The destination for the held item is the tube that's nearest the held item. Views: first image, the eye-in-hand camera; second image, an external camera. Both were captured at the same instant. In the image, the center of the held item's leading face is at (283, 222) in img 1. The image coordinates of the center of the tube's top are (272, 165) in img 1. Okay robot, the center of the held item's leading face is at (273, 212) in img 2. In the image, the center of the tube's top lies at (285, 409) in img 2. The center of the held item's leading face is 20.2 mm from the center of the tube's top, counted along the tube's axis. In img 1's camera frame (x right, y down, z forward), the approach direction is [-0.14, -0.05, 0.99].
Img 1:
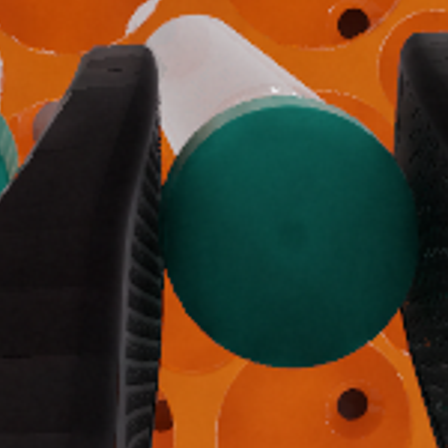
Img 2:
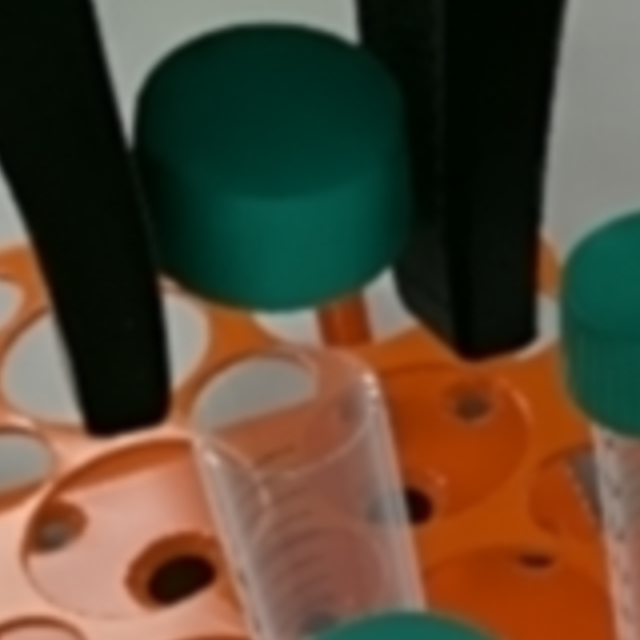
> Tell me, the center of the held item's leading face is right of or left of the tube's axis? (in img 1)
left
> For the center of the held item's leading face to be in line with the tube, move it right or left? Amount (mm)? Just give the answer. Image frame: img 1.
right, 2.9 mm
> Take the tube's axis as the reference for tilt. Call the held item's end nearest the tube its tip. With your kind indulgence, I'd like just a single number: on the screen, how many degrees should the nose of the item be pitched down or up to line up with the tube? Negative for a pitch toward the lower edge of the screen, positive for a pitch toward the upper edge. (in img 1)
+11°
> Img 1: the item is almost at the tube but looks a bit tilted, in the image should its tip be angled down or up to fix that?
its tip should be angled up.
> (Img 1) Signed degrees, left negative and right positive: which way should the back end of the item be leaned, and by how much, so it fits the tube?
+8°
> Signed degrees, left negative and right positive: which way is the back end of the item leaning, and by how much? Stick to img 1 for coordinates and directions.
-8°
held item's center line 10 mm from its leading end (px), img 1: (290, 234)
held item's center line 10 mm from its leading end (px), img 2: (271, 117)
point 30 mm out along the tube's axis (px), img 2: (210, 117)
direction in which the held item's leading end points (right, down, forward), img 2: [-0.12, 0.66, 0.74]
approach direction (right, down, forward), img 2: [0.07, 0.76, 0.65]
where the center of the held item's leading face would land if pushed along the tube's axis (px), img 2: (318, 400)
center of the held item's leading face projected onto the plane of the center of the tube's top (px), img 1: (244, 166)
